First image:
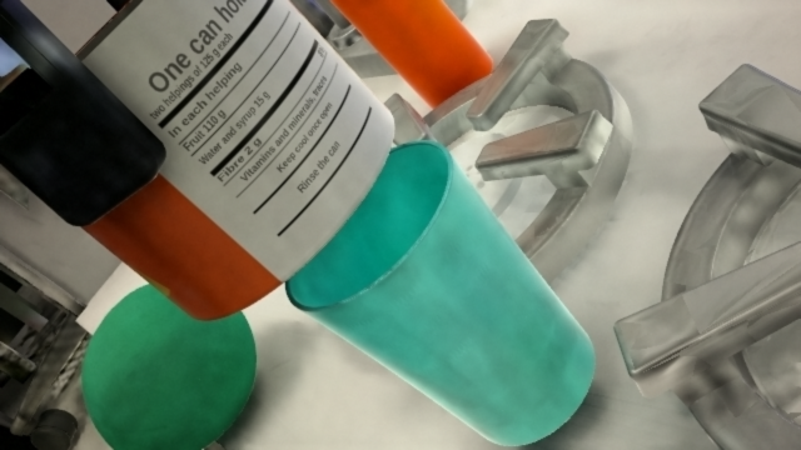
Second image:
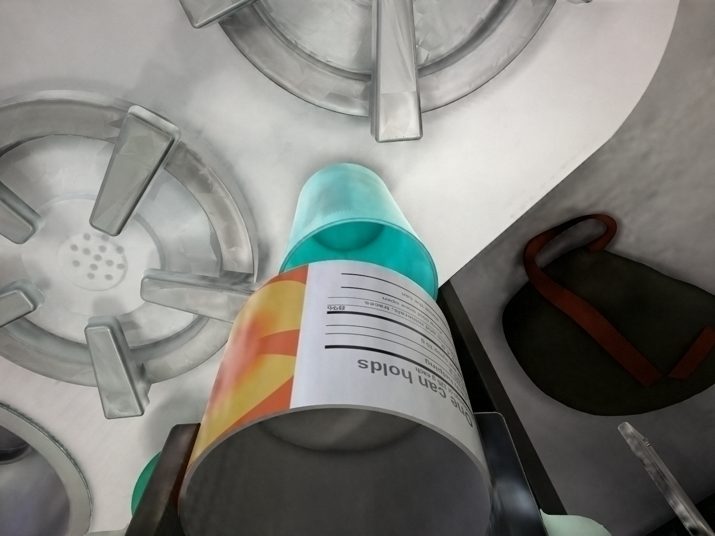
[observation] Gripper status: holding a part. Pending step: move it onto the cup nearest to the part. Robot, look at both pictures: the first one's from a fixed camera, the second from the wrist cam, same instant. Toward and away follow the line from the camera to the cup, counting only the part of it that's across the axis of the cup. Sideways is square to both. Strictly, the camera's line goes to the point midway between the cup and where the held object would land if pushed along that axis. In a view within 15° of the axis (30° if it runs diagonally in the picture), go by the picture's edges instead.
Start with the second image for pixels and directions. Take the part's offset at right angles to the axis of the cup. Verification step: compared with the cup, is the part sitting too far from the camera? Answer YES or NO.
YES
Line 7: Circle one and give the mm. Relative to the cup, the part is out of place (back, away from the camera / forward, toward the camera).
Back, away from the camera, 14.2 mm
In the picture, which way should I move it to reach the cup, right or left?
right
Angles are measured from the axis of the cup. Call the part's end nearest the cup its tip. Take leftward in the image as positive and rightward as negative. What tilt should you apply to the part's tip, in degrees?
4°
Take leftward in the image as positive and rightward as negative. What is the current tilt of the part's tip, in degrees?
-4°
